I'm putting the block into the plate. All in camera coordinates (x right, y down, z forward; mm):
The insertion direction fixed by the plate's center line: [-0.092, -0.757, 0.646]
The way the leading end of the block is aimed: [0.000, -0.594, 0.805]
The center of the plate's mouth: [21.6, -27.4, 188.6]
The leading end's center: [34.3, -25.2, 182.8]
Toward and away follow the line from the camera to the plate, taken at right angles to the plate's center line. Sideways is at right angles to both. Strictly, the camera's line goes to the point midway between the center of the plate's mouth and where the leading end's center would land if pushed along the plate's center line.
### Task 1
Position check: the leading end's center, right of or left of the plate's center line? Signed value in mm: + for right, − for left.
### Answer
12.5
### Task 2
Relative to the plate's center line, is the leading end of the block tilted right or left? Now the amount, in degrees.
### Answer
right, 1 degree
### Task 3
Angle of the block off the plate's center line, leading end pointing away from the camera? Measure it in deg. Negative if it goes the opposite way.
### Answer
14
